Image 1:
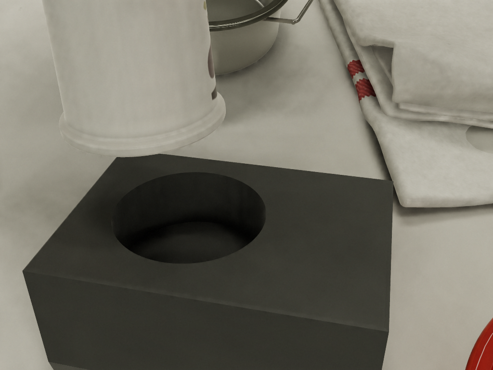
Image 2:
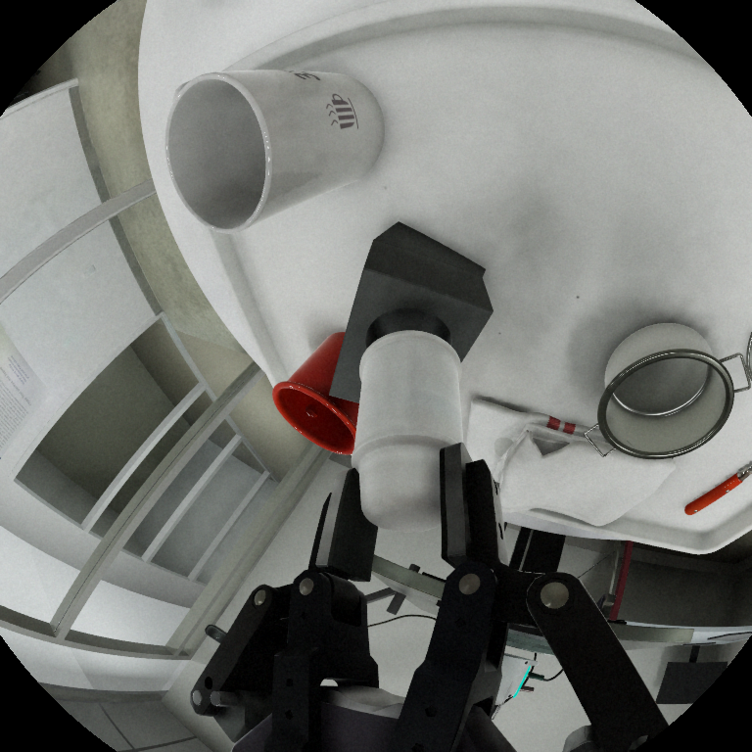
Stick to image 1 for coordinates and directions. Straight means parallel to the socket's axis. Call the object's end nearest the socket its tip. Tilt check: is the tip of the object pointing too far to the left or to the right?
right
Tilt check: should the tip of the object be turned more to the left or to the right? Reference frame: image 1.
left
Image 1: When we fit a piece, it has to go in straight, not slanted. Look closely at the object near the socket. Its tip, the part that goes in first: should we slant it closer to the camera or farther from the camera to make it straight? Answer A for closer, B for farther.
B
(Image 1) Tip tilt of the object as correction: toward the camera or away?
As correction, the tip should be tilted 2° away from the camera.
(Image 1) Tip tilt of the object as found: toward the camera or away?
As found, the tip is tilted 2° toward the camera.
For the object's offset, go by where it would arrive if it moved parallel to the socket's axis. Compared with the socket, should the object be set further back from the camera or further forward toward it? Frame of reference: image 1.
Further forward
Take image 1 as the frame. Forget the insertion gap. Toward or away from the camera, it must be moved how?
Toward the camera
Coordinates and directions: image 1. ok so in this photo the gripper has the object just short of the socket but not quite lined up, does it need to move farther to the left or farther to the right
farther to the right
